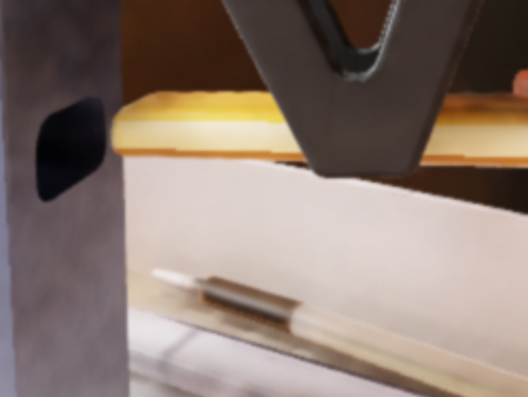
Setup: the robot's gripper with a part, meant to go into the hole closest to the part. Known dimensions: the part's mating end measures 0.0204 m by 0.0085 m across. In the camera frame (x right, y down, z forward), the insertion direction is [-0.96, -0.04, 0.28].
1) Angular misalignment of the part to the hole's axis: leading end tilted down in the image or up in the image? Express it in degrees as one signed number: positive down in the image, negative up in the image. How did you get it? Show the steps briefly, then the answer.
Leading end at [126, 123]
50 mm back along its center line: [437, 125]
If it were straight, that would be at [438, 143]
The difference has a component of 18.9 px up in the image
At about 6.64 px/mm, that's 18.9 / 6.64 = 2.8 mm
Its back end leans asin(2.8 / 50) = 3° that way, so its leading end points down in the image
Answer: +3

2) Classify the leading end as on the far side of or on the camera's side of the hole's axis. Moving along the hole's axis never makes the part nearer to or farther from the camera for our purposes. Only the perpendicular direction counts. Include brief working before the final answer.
Leading end at [126, 123], hole at [74, 144]
Gap along the axis ≈ 8.2 mm
Pushed straight in, it lands at [82, 120]
Its miss has a component of 6.1 px away from the camera
Scale that way ≈ 2.59 px/mm
Offset = 6.1 / 2.59 = 2.4 mm
Answer: far side

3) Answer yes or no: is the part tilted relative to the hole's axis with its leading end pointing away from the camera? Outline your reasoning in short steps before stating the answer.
If it were straight, the part would be seen about 68° from end-on
It's seen about 71° from end-on
Its back end leans 71 - 68 = 3° away from the camera, so its leading end points towards the camera
Answer: no
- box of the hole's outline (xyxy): [35, 95, 106, 201]
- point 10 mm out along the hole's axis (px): [129, 149]
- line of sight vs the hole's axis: 64°
